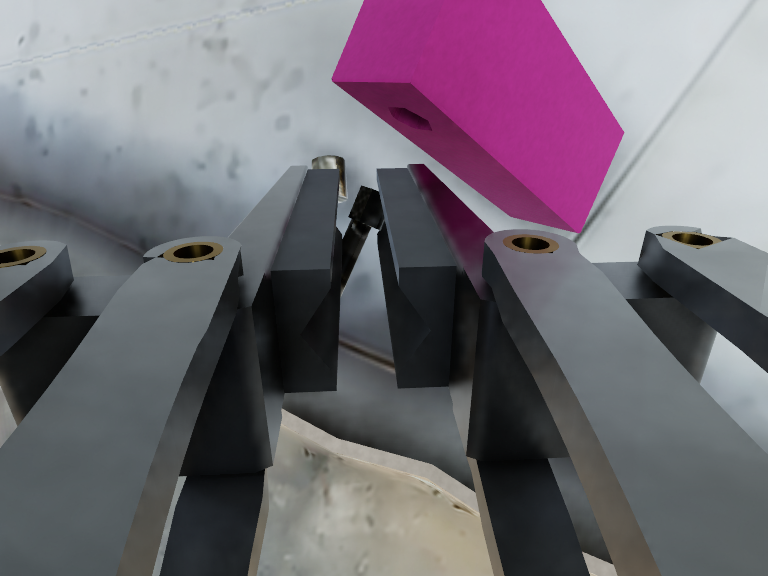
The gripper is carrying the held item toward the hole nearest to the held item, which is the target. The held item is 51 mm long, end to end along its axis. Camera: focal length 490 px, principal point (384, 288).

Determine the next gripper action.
Swing the held item's tail end 3° toward the viewer, pivoting on its leading end. Move the held item 2.0 mm away from the viewer. Then slide it straight in.
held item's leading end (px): (377, 192)
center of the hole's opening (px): (410, 118)
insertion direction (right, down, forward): [0.39, -0.92, -0.03]
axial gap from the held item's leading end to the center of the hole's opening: 20.3 mm
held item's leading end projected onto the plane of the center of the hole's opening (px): (410, 116)
